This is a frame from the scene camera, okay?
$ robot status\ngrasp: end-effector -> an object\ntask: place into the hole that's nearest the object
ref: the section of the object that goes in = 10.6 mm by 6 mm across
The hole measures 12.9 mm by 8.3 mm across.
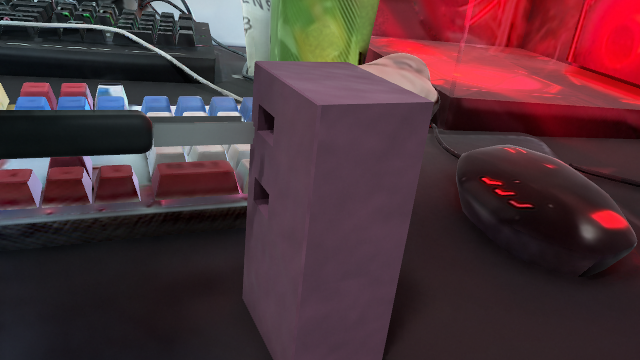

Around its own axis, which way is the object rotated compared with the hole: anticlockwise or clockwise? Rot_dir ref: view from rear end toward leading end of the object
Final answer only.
Anticlockwise
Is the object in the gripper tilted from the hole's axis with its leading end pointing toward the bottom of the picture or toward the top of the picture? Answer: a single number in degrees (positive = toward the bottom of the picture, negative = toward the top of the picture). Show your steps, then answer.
Leading end at [248, 129]
50 mm back along its center line: [47, 132]
If it were straight, that would be at [47, 138]
The difference has a component of 5.6 px toward the top of the picture
At about 4.23 px/mm, that's 5.6 / 4.23 = 1.3 mm
Its rear end leans asin(1.3 / 50) = 1° that way, so its leading end points toward the bottom of the picture
Answer: 1
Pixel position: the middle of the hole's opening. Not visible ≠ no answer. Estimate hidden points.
[265, 124]
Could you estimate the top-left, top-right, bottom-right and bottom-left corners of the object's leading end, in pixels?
[242, 115], [255, 122], [254, 143], [242, 136]
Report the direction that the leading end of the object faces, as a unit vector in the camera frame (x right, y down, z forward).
[0.89, -0.06, 0.45]
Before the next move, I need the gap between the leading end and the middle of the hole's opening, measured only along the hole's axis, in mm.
4.3
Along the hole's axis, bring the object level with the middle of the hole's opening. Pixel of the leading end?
[263, 128]
